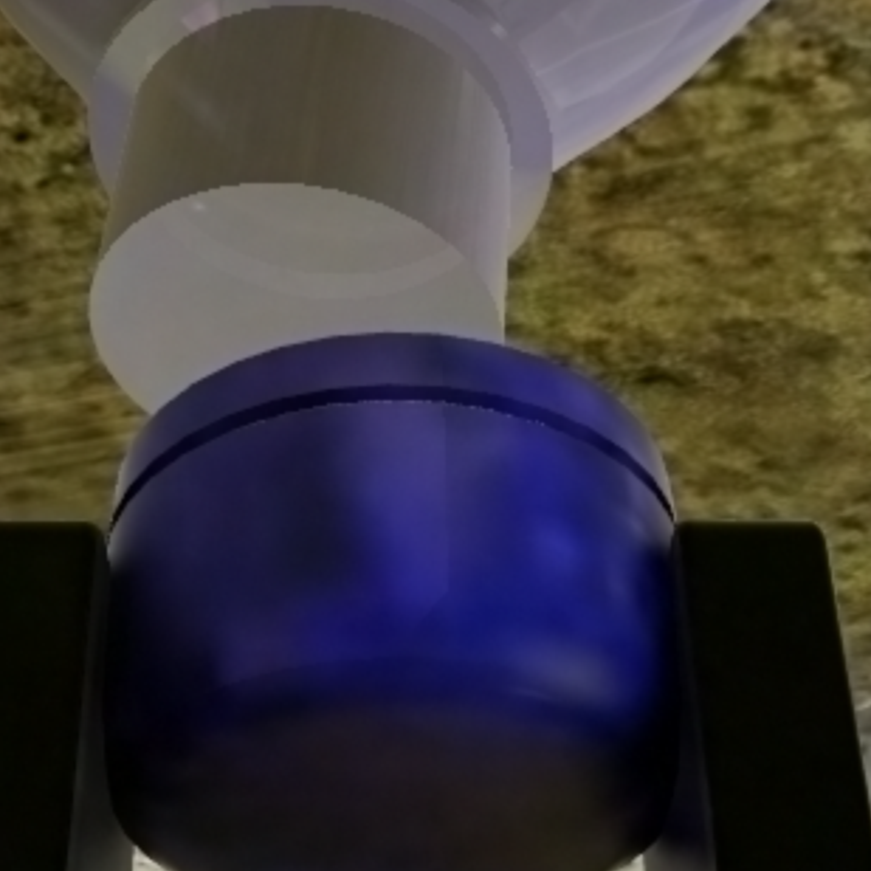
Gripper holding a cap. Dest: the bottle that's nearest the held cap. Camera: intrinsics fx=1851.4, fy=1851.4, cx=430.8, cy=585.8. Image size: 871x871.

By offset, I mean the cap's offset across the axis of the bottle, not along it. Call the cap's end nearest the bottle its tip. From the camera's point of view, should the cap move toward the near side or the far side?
Toward the far side.
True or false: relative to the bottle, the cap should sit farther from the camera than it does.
True
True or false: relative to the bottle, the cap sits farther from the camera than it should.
False
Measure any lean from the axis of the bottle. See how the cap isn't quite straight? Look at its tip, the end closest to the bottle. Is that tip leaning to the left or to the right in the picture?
Left
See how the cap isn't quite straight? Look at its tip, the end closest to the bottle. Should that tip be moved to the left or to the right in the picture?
Right
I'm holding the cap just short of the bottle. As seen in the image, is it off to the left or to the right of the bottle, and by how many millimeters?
To the right, 6.9 mm
